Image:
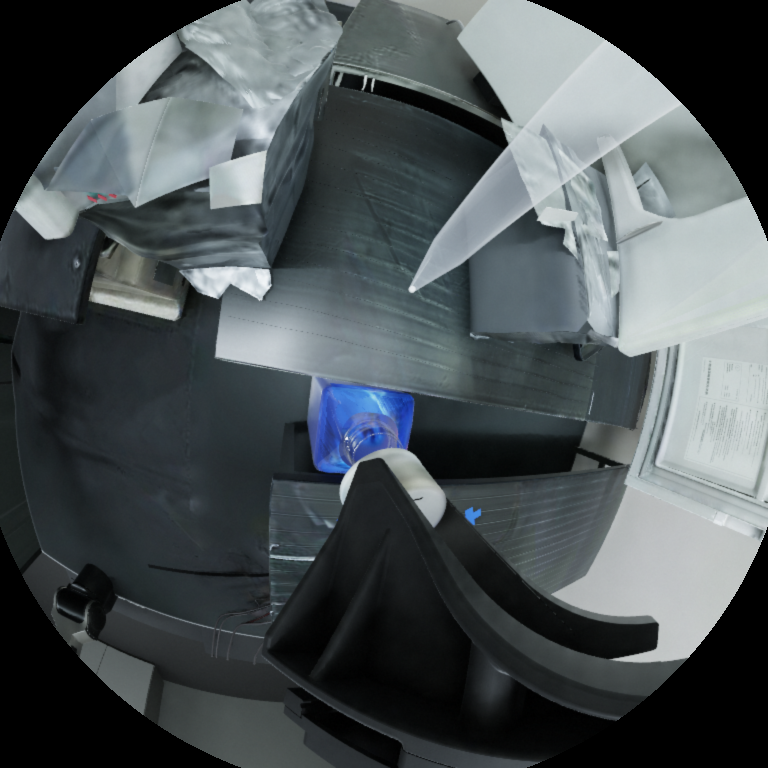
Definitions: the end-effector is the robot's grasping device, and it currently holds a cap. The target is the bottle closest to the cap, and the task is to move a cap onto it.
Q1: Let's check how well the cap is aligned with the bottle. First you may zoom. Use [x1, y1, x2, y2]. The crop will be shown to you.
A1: [270, 370, 480, 580]
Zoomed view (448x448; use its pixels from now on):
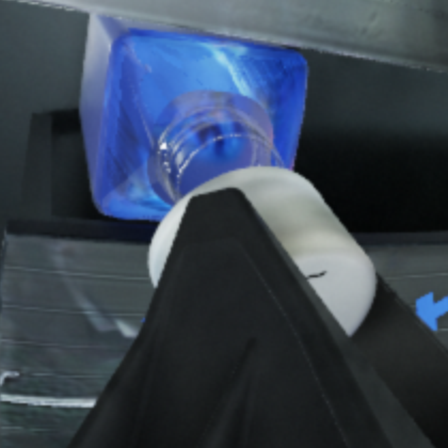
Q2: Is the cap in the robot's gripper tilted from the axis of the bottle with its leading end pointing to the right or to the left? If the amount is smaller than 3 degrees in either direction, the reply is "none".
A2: left
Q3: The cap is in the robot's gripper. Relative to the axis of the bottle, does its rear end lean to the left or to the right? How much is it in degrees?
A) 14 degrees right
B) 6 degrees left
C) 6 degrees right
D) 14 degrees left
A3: C
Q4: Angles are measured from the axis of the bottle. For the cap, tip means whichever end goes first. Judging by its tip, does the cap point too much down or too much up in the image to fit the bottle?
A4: up
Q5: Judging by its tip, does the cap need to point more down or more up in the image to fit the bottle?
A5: down
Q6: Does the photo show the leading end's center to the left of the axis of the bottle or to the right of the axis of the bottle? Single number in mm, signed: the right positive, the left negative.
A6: -11.6
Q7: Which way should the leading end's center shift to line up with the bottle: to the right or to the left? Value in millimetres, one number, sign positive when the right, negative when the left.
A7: 11.6
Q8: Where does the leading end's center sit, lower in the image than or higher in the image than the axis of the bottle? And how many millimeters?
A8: higher, 5.8 mm
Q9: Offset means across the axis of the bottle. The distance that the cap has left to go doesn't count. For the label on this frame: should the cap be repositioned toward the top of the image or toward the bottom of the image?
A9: Bottom
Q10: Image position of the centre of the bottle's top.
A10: (232, 185)
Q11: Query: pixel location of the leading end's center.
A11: (238, 243)
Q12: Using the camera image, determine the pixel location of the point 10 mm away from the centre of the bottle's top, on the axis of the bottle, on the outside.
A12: (242, 199)
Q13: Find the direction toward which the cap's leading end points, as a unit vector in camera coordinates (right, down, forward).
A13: [-0.38, -0.35, 0.85]
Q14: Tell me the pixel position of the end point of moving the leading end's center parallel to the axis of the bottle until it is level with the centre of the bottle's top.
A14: (193, 171)
